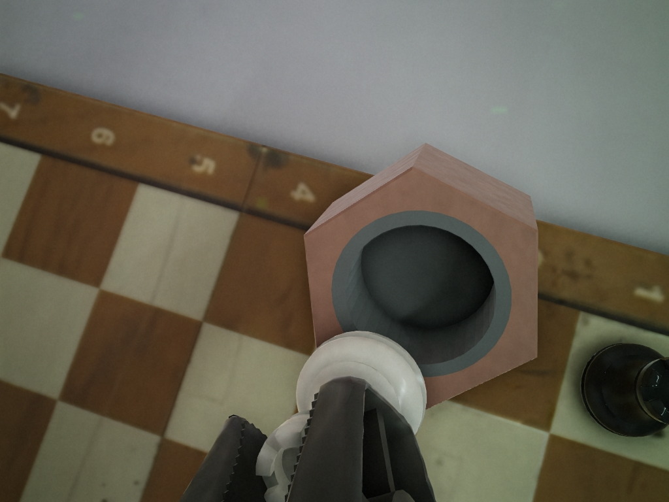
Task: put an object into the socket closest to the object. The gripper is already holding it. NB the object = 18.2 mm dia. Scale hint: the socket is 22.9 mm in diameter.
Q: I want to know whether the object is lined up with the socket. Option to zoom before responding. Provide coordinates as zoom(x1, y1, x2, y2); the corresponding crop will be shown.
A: zoom(160, 152, 510, 502)
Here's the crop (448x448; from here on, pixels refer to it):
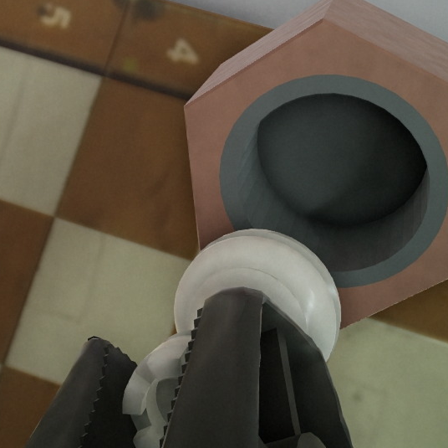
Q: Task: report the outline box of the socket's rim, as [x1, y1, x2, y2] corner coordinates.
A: [237, 93, 429, 271]
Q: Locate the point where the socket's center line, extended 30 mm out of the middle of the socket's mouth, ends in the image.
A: (295, 318)
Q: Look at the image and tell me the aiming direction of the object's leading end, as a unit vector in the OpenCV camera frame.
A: [0.30, -0.15, 0.94]
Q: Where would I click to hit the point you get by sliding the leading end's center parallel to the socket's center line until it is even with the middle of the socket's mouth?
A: (278, 257)
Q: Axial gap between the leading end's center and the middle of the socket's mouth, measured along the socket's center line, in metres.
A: 0.0117 m
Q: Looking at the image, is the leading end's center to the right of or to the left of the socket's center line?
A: left
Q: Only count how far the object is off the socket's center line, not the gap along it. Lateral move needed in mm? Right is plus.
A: 3.5 mm
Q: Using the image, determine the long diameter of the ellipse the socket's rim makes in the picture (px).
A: 194 px
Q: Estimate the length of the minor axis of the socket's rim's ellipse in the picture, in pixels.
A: 176 px
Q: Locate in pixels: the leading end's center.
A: (261, 305)
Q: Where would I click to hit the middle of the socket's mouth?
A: (331, 185)
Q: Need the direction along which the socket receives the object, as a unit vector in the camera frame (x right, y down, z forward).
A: [0.22, -0.32, 0.92]
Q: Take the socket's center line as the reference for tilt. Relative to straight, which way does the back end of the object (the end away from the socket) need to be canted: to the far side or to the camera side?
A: Far side
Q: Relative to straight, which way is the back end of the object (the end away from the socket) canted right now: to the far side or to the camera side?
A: Camera side
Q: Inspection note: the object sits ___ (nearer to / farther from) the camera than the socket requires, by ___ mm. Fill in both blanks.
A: Farther from, 11.5 mm
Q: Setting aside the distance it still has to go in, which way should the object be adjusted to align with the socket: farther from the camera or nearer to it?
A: Nearer
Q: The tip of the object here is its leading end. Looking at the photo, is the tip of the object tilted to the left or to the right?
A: To the right.
